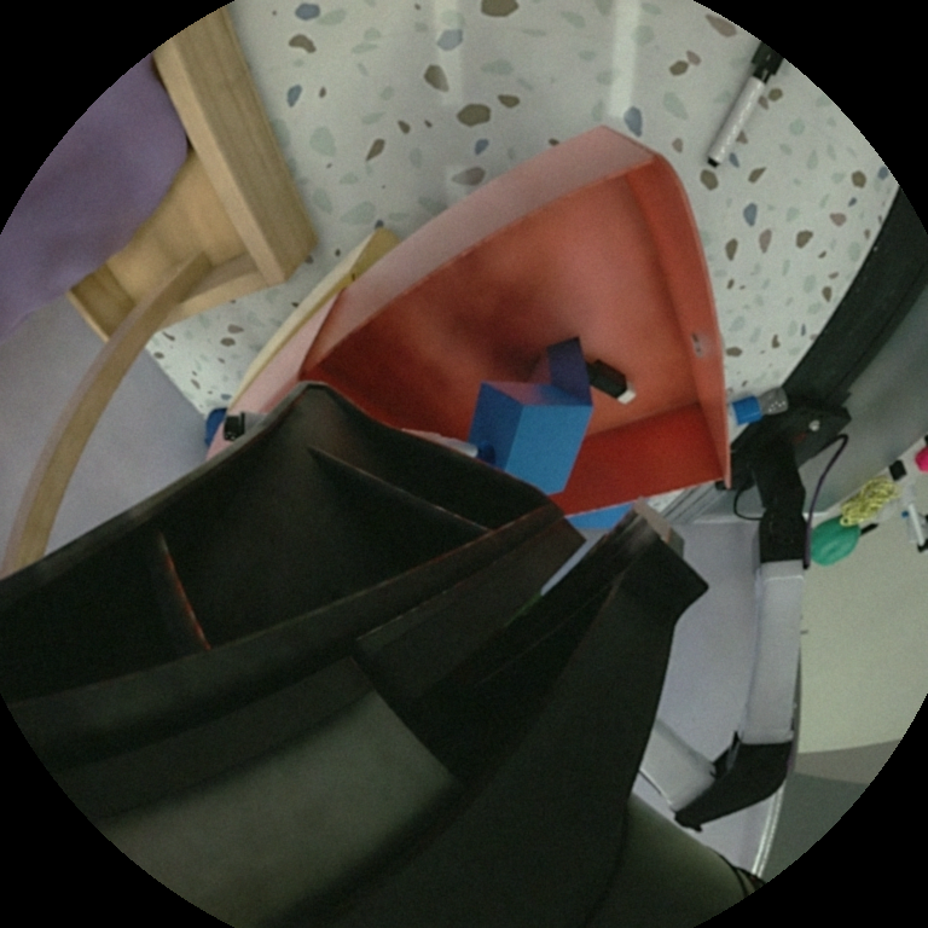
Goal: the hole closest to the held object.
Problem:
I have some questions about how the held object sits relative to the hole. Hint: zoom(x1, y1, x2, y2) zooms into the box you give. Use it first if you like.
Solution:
zoom(420, 380, 550, 510)
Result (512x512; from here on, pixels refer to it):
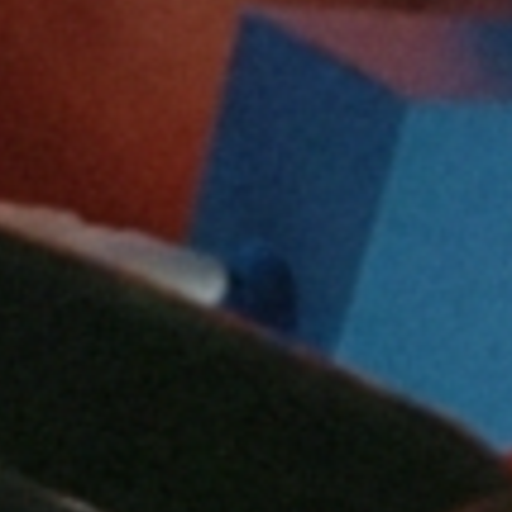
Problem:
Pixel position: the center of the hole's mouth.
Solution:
(260, 299)
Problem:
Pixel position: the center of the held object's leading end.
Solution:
(243, 283)
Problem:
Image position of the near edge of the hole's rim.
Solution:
(298, 295)
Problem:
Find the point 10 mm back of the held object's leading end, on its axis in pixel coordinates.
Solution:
(172, 275)
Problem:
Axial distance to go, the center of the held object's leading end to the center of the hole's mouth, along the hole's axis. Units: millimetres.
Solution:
2.2 mm
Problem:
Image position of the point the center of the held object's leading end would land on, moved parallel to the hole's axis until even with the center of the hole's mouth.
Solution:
(260, 281)
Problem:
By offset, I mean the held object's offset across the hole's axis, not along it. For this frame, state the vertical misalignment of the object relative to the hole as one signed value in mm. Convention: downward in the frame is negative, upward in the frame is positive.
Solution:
+1.9 mm
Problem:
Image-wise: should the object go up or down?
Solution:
Down
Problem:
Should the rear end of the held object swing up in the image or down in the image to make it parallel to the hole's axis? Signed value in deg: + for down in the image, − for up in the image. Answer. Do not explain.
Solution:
7.8
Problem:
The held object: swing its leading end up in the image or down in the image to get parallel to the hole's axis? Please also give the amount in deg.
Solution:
Up, 7.8°
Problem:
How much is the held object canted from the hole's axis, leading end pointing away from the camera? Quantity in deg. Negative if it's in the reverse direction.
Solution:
10.3
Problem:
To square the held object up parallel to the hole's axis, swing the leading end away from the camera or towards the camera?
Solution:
Towards
